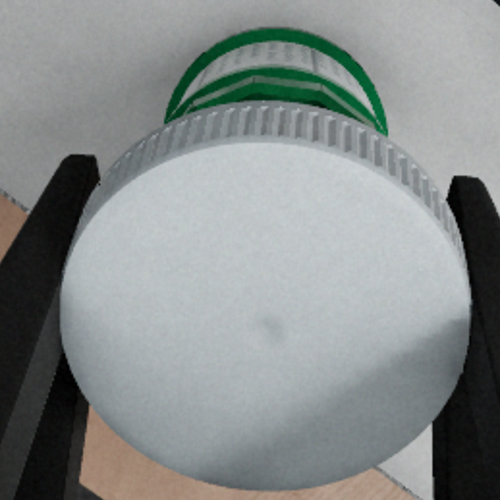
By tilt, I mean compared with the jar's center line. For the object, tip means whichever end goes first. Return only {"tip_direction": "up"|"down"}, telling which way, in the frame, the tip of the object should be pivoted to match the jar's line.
{"tip_direction": "down"}
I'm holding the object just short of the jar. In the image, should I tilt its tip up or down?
Down
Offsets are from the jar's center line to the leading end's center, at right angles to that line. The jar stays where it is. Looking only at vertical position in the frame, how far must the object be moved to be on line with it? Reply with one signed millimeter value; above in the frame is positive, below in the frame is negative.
-2.3 mm
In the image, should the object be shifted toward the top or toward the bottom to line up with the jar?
Toward the bottom
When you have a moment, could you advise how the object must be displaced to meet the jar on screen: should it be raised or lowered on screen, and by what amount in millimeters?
Lowered, 2.3 mm
